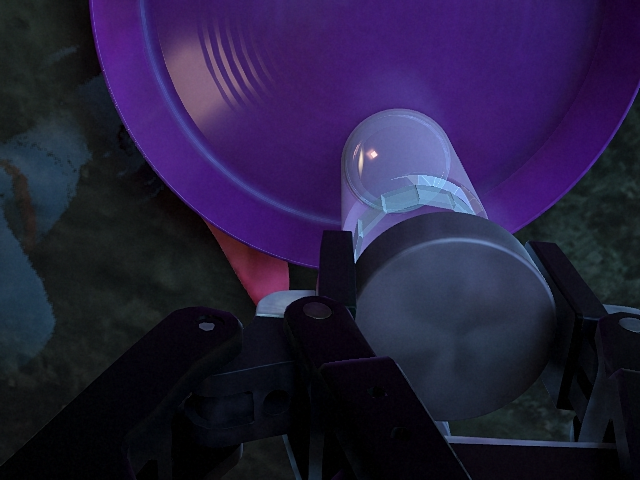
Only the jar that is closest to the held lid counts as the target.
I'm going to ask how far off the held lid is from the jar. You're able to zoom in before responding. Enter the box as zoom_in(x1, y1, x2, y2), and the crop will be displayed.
zoom_in(270, 70, 600, 400)
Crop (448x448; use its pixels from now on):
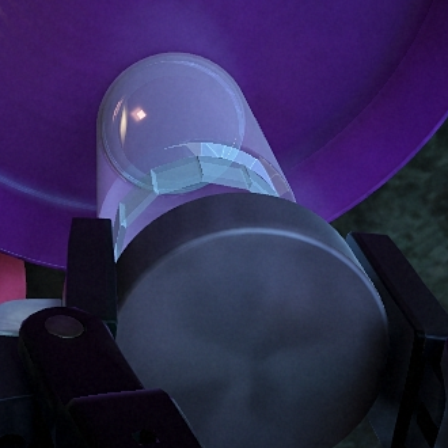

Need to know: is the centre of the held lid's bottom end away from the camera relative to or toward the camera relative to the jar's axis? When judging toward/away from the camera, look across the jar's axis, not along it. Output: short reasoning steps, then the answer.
Leading end at [232, 314], jar at [204, 263]
Gap along the axis ≈ 33.2 mm
Pushed straight on, it lands at [210, 232]
Its miss has a component of 28.7 px toward the camera
Scale that way ≈ 4.62 px/mm
Offset = 28.7 / 4.62 = 6.2 mm
Answer: toward

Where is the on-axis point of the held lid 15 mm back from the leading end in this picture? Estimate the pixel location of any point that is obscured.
[246, 361]

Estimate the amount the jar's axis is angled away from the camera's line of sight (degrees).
26°
